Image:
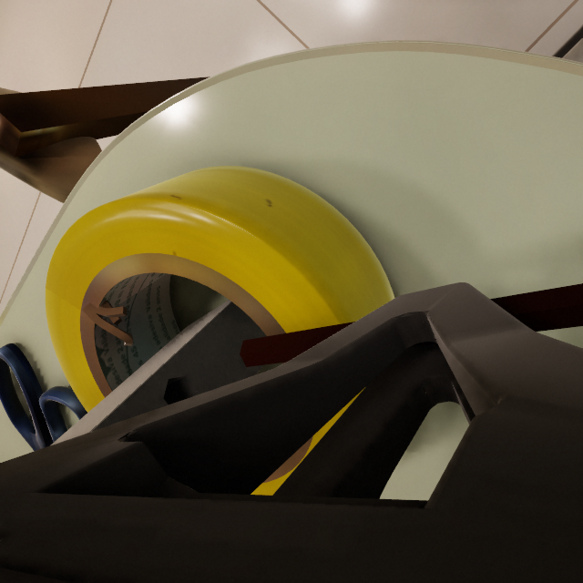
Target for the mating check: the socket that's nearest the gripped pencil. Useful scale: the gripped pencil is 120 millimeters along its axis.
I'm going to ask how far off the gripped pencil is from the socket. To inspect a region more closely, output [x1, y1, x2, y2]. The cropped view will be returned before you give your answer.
[110, 240, 340, 470]
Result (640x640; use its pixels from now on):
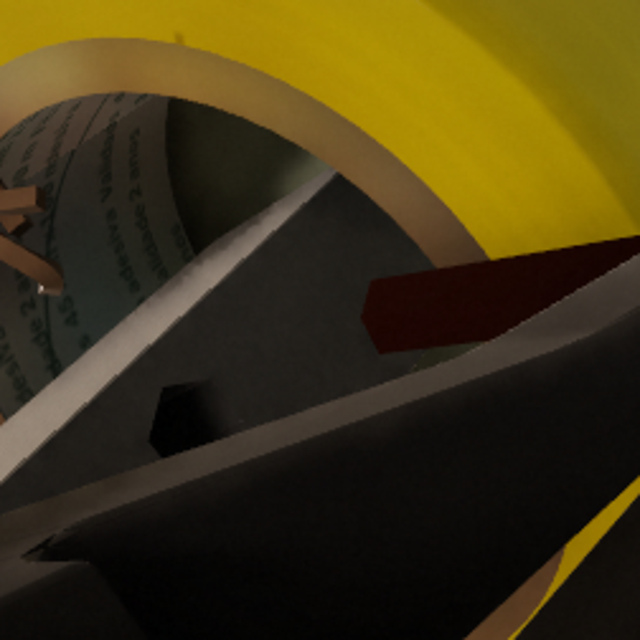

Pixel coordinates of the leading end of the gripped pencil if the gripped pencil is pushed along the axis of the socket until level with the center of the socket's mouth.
(173, 425)

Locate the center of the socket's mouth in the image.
(197, 430)

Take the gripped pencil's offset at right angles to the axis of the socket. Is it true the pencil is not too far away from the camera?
Yes

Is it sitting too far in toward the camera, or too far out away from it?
Too far in toward the camera

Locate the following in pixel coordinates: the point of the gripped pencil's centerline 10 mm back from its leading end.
(476, 302)

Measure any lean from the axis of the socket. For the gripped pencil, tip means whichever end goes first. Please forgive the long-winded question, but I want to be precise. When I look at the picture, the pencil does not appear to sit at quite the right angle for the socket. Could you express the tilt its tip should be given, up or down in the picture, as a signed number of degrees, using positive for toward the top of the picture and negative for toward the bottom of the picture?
-14.2°

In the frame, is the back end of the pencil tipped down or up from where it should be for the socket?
down

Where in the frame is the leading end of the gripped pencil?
(388, 315)

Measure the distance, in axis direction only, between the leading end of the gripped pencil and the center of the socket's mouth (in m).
0.0335 m
